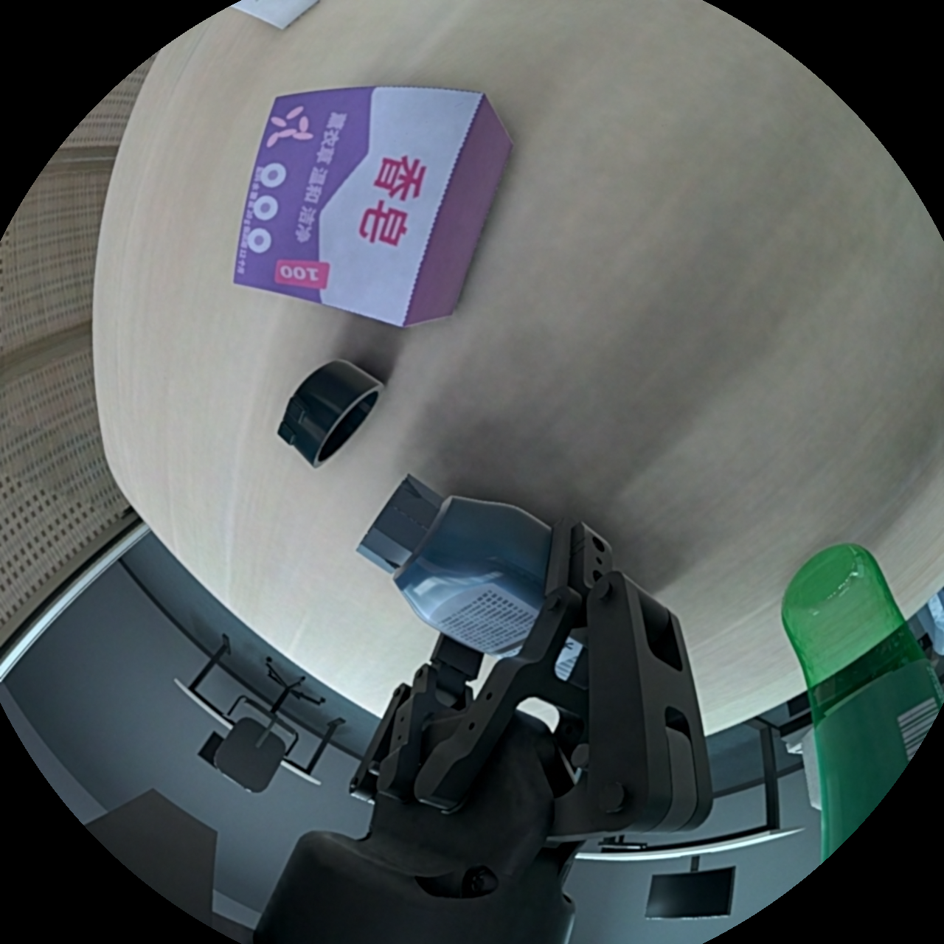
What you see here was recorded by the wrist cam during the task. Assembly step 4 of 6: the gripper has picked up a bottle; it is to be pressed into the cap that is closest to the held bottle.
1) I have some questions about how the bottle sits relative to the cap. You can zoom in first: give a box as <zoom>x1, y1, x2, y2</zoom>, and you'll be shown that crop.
<zoom>200, 280, 660, 740</zoom>
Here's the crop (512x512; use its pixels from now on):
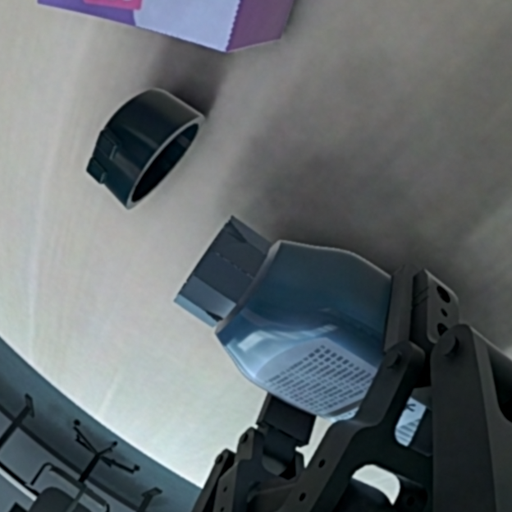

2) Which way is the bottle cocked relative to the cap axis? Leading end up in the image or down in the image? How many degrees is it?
Down, 4 deg

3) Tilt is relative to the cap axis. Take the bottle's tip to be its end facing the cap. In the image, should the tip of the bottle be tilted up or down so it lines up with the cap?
up

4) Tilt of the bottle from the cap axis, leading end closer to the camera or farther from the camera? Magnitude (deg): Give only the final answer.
Closer, 1 deg
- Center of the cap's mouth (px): [165, 163]
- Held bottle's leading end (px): [202, 257]
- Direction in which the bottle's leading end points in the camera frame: [-0.79, -0.59, -0.16]
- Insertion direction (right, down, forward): [-0.75, -0.64, -0.13]
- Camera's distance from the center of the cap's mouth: 13.9 cm

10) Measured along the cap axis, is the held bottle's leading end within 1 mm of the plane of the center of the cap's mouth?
No
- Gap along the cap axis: 30.1 mm
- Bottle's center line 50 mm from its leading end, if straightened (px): [314, 345]
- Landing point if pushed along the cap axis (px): [134, 199]
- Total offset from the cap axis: 16.1 mm
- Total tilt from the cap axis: 4 deg
